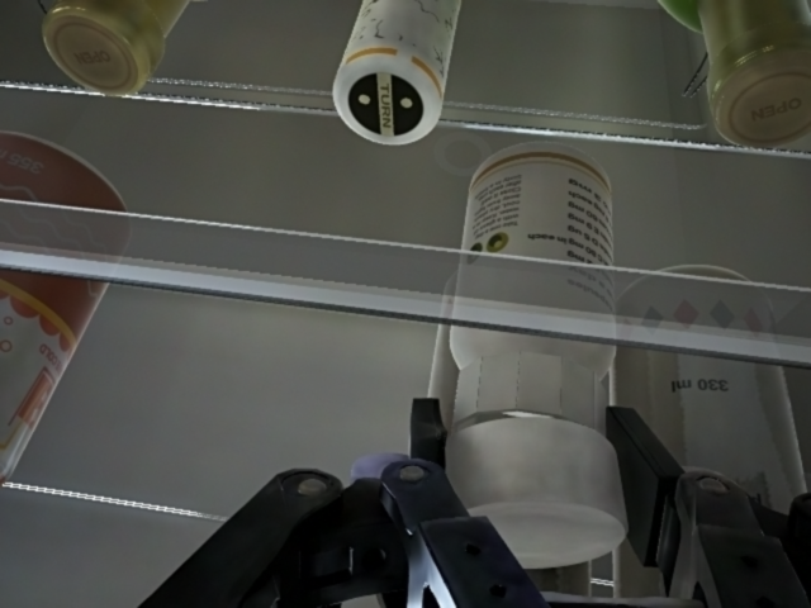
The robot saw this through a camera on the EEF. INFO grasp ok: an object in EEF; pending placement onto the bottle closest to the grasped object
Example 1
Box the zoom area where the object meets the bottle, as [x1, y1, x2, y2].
[380, 290, 650, 560]
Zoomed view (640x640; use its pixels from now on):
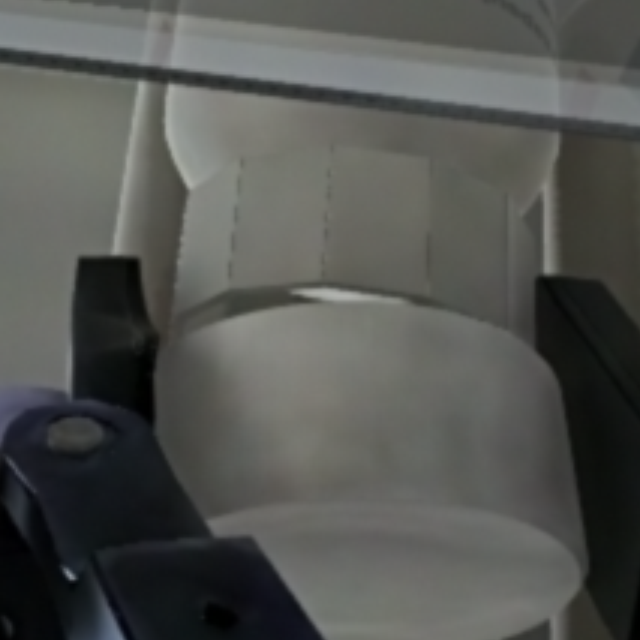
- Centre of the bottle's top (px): [344, 363]
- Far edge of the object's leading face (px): [335, 497]
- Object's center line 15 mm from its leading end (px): [349, 551]
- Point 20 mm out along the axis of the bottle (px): [332, 556]
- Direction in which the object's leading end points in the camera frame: [0.04, -0.76, 0.65]
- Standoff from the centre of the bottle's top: 5.0 mm
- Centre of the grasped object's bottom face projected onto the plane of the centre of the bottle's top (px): [340, 362]
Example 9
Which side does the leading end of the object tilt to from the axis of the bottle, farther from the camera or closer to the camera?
Farther
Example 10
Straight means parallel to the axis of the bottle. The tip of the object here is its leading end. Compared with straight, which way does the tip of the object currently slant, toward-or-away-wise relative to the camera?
Away from the camera
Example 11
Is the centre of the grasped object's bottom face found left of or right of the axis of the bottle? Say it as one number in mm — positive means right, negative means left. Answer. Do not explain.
-0.4
